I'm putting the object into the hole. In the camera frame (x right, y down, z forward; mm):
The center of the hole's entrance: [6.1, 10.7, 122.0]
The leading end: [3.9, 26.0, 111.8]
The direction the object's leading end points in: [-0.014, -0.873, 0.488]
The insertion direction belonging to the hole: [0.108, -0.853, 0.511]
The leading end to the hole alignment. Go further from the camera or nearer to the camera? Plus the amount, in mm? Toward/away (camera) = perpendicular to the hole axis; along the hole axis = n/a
Further, 0.8 mm

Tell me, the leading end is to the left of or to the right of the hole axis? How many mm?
Left, 0.2 mm

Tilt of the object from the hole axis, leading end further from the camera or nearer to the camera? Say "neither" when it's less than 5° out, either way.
neither

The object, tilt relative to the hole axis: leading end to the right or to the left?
Left
